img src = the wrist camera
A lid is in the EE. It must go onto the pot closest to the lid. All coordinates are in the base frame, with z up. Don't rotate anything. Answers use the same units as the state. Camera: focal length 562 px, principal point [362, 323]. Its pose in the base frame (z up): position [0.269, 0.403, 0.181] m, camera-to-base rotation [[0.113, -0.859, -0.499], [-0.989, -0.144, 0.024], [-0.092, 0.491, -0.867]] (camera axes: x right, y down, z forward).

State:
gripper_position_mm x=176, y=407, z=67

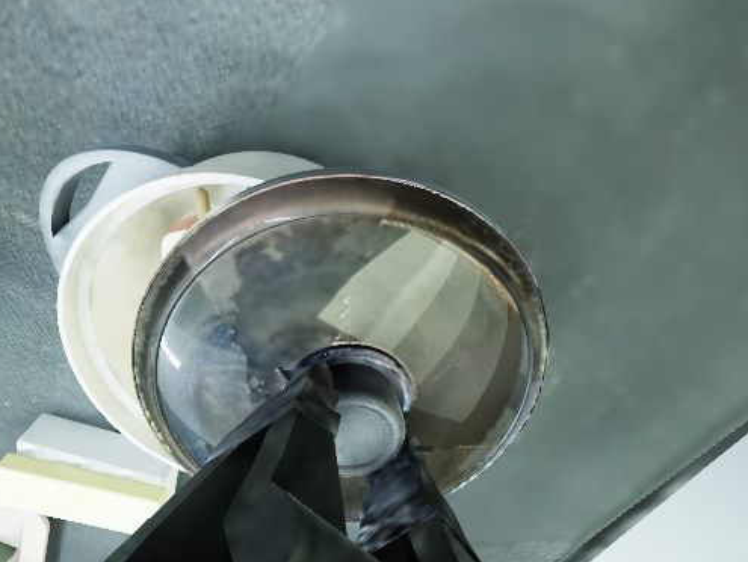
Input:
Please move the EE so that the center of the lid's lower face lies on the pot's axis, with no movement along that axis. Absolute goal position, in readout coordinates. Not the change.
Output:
x=165, y=442, z=67
